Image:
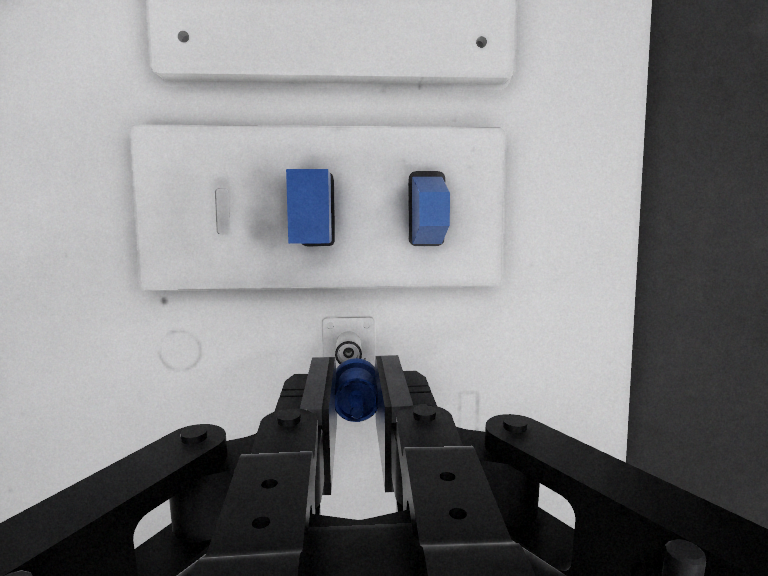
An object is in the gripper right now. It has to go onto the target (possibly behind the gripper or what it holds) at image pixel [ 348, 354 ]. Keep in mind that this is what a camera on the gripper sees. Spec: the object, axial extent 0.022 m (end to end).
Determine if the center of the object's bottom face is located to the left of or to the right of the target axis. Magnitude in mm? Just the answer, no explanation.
Right, 2.2 mm
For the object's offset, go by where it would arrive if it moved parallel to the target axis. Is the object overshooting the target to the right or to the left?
right
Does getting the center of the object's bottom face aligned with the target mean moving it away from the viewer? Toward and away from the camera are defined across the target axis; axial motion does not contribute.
No
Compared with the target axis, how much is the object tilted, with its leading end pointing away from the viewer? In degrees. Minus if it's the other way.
-6
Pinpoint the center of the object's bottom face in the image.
(355, 379)
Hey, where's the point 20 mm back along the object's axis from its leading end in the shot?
(356, 408)
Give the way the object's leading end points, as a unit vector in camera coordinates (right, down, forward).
[-0.06, -0.22, 0.97]
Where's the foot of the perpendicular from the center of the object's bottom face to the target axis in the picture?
(348, 357)
